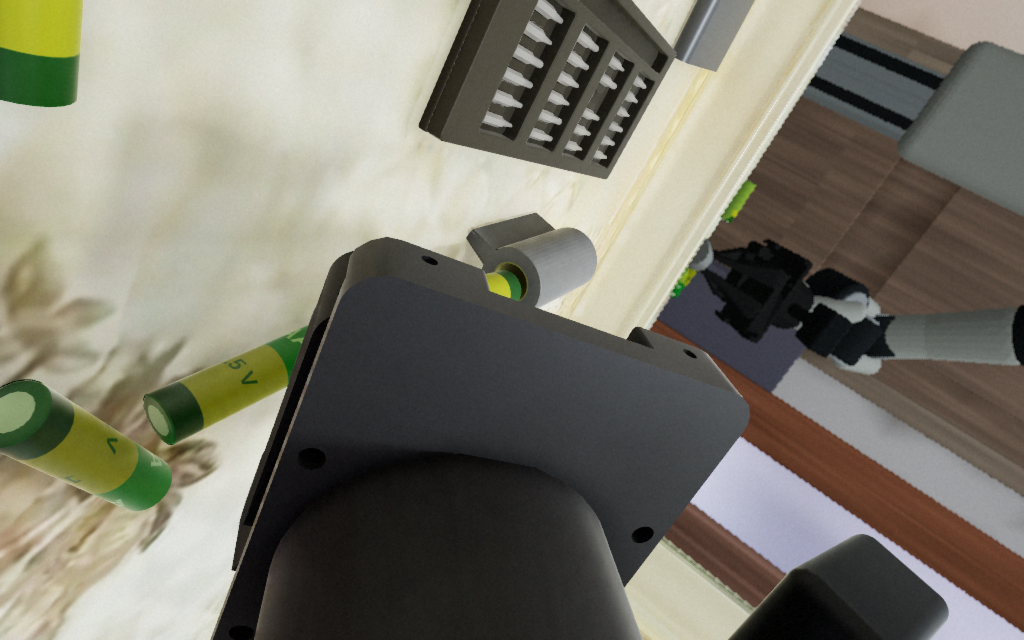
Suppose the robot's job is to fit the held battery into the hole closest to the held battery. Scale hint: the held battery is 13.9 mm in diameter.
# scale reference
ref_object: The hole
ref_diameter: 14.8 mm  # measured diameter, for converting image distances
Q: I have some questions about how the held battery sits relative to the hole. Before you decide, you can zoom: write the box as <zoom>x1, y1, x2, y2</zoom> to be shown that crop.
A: <zoom>450, 230, 550, 330</zoom>
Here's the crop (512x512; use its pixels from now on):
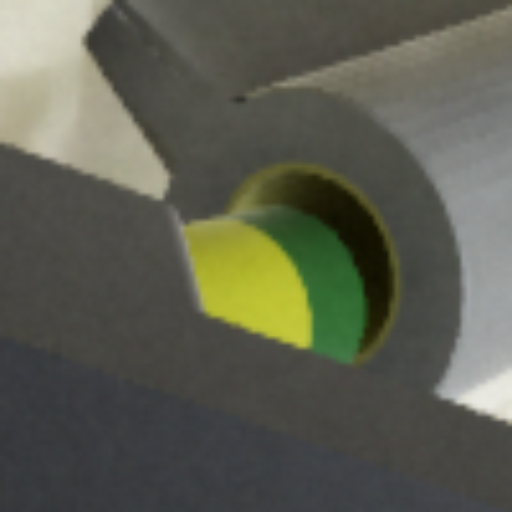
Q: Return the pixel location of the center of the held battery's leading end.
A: (285, 301)
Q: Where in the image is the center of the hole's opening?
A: (306, 270)
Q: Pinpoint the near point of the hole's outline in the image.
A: (384, 236)
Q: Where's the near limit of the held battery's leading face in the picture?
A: (360, 270)
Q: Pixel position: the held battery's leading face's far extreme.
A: (212, 332)
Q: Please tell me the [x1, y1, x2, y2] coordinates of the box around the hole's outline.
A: [222, 170, 393, 368]
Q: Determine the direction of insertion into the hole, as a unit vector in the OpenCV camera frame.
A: [0.53, -0.27, 0.80]
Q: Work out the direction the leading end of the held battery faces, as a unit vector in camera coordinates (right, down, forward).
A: [0.54, -0.19, 0.82]
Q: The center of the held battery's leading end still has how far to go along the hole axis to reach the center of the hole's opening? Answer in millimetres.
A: 6 mm
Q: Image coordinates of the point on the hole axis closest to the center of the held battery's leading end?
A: (258, 290)
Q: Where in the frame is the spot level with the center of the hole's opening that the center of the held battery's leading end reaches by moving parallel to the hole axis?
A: (332, 281)
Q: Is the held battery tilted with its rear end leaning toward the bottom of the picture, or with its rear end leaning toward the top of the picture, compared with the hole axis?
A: Up
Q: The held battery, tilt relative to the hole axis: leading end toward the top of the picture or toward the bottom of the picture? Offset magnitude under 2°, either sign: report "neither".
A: Down
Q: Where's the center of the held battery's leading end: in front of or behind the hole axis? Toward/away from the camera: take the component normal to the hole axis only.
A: In front
